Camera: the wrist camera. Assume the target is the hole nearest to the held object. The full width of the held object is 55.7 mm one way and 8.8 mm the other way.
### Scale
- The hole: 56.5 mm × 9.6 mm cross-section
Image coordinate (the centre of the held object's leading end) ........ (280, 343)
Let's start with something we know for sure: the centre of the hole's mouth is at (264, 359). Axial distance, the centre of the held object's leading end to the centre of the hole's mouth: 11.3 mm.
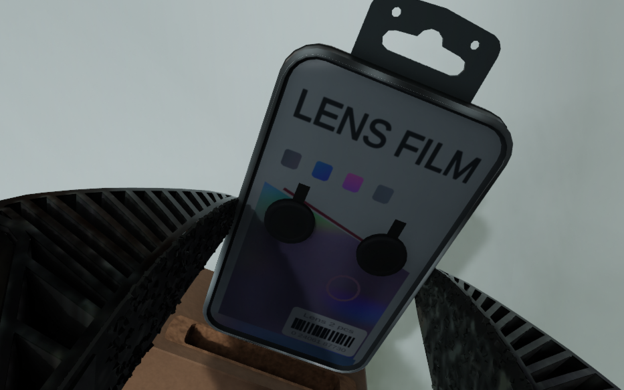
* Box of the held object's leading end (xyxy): [211, 312, 346, 373]
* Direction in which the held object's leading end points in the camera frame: [-0.35, 0.82, 0.45]
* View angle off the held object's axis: 40 degrees
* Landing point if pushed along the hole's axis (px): (268, 367)
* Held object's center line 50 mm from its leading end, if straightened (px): (341, 215)

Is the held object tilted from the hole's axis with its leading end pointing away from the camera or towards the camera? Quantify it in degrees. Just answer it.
Away, 9 degrees

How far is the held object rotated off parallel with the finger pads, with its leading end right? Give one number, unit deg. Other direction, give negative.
-1

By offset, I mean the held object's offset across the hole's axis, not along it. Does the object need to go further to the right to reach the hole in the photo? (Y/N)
N

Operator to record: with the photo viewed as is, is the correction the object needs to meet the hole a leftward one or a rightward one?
Leftward

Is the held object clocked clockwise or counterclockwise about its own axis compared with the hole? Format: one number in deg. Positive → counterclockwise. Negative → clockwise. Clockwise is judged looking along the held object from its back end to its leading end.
1

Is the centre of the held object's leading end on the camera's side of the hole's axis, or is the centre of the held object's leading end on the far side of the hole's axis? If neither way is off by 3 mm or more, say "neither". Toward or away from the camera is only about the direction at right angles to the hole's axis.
neither

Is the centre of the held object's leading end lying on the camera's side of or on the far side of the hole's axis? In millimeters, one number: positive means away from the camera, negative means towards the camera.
-2.3
